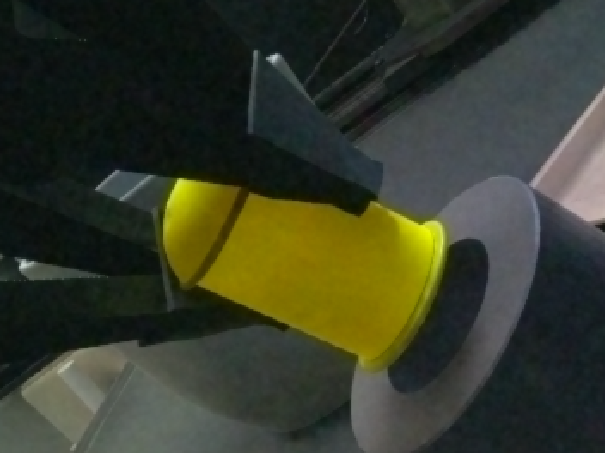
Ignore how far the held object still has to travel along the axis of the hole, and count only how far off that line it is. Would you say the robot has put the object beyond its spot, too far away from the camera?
No

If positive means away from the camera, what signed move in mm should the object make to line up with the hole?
+2.9 mm

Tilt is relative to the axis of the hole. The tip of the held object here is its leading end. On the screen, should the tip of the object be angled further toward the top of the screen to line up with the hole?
No

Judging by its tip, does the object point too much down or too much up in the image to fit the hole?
up

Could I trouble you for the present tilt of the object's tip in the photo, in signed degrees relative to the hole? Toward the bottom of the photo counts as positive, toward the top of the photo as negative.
-2.1°

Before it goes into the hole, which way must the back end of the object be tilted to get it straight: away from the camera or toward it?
The back end must be tilted 4.5° toward the camera.
